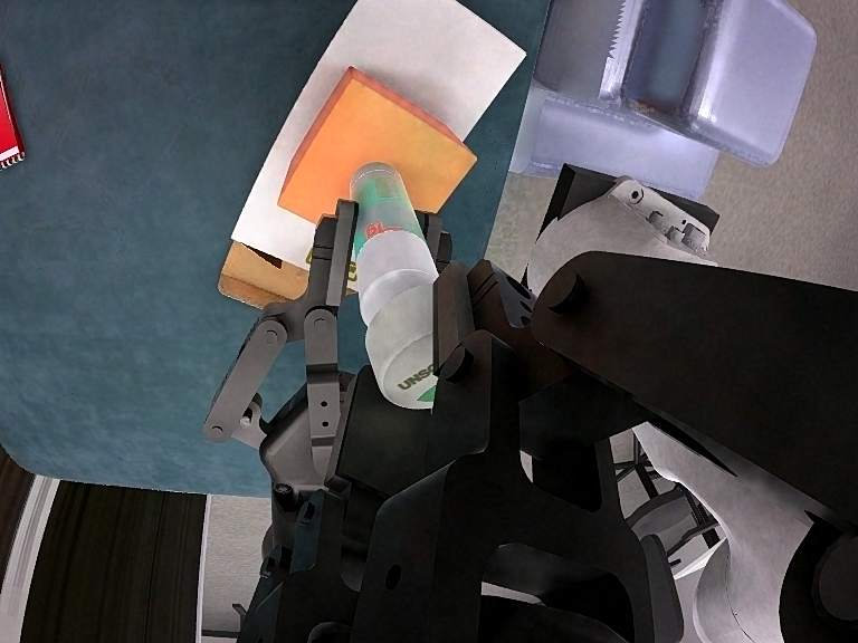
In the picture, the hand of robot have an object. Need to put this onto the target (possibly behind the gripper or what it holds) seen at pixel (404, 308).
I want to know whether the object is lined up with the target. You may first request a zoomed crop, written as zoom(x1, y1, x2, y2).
zoom(320, 190, 540, 410)
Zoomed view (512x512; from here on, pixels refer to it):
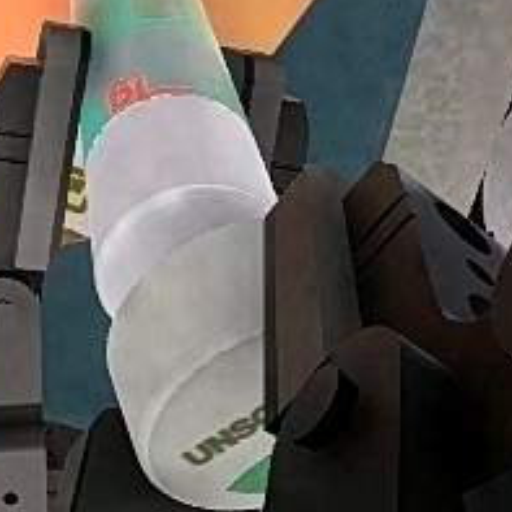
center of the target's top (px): [197, 276]
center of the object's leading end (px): [246, 328]
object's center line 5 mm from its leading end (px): [261, 360]
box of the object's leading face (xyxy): [106, 214, 379, 423]
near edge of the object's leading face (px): [225, 224]
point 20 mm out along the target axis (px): [222, 389]
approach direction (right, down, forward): [-0.18, -0.62, 0.76]
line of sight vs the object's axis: 49°
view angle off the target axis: 38°
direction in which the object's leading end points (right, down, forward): [-0.31, -0.68, 0.67]
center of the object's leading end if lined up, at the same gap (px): [212, 343]
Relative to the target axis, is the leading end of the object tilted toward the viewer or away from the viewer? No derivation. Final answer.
toward
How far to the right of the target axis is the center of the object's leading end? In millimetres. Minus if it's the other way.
+4.1
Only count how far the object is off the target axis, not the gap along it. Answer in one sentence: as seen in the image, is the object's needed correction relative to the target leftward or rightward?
Its needed correction is leftward.
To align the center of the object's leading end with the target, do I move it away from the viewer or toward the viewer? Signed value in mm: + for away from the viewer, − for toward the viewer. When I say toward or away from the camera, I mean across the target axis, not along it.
+0.9
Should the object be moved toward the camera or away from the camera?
away from the camera
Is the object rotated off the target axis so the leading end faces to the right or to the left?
left
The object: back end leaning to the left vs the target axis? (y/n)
no
